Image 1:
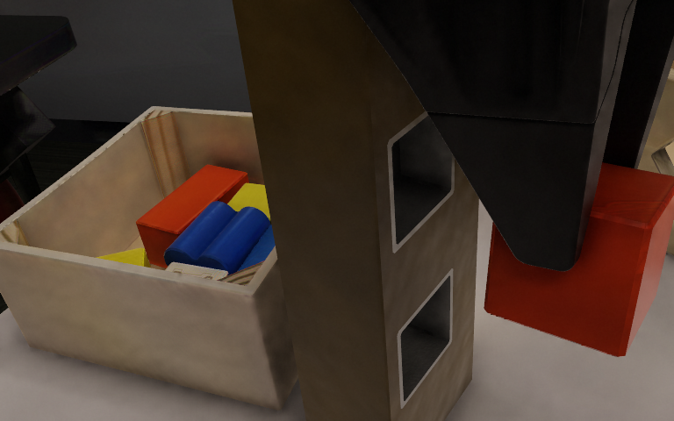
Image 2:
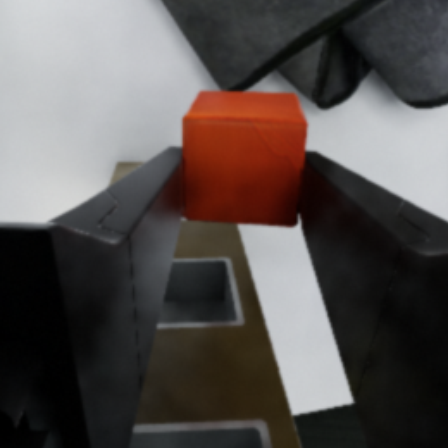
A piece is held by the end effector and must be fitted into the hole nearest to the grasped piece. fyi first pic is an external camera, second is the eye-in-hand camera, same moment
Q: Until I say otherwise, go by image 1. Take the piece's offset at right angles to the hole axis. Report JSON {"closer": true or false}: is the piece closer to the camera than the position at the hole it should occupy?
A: {"closer": true}
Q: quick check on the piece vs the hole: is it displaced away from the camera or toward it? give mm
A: toward the camera, 15.5 mm
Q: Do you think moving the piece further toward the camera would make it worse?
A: Yes
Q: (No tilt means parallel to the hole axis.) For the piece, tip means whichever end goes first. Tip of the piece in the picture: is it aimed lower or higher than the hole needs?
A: lower
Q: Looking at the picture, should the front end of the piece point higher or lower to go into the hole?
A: higher
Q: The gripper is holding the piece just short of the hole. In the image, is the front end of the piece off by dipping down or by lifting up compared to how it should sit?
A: down
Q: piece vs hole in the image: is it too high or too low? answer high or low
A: low
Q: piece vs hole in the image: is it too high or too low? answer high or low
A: low
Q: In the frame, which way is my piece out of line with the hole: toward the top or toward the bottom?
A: bottom
